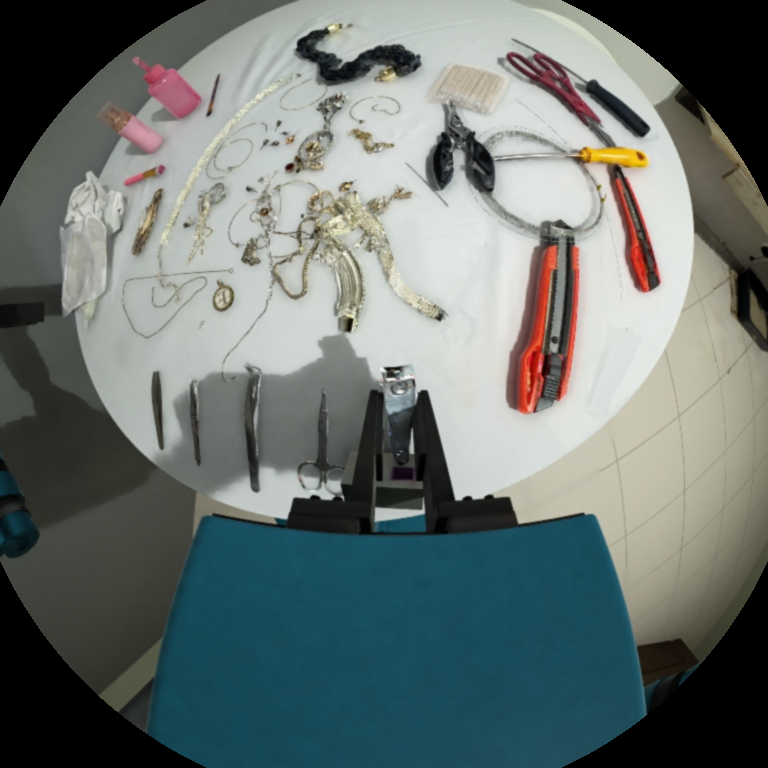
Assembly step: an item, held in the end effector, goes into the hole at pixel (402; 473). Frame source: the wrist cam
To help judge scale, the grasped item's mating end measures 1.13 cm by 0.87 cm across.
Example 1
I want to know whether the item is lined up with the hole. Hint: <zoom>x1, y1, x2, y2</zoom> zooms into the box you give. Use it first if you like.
<zoom>360, 410, 460, 510</zoom>
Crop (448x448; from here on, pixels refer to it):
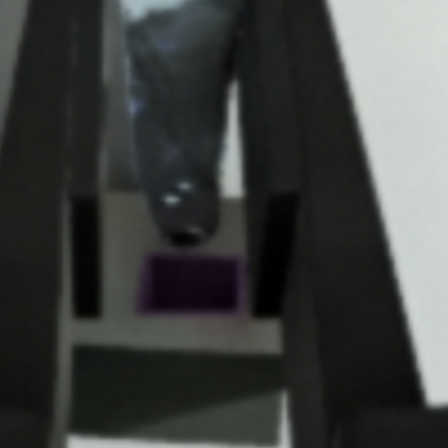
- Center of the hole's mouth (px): x=191, y=285
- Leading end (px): x=184, y=232
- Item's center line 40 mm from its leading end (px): x=181, y=49
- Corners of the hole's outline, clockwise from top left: x=149, y=256, x=240, y=259, x=236, y=315, x=141, y=311
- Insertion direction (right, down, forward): [0.06, 0.85, 0.52]
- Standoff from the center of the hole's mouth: 1.0 mm
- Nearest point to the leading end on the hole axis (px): x=191, y=280
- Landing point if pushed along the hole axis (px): x=184, y=236
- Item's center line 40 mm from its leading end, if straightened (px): x=177, y=15
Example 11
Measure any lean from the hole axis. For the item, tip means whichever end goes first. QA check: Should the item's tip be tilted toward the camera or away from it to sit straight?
The tip should be tilted 9.1° toward the camera.
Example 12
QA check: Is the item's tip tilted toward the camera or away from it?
The tip is tilted 9.1° away from the camera.
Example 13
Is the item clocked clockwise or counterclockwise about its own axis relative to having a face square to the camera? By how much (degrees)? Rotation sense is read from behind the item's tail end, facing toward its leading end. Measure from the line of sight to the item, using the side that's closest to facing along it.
Counterclockwise, 0.4°
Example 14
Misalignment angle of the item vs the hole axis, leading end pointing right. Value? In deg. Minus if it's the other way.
-0.6
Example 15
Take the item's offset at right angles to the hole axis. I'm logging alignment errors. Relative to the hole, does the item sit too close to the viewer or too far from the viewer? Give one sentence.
It sits too far from the viewer.
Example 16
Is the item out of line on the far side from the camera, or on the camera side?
On the far side from the camera, 9.6 mm.
